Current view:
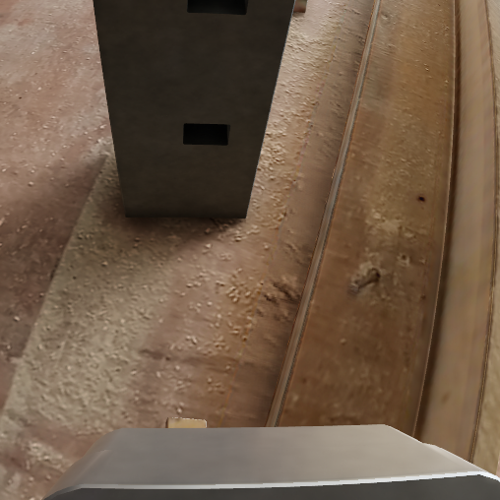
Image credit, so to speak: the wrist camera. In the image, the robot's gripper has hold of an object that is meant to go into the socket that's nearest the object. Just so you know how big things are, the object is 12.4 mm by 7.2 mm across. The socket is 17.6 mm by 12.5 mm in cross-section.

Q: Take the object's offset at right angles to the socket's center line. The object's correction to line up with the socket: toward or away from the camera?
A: Toward
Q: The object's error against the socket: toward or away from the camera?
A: Away
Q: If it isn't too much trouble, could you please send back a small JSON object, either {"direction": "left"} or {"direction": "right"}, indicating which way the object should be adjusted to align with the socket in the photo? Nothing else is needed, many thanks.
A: {"direction": "right"}
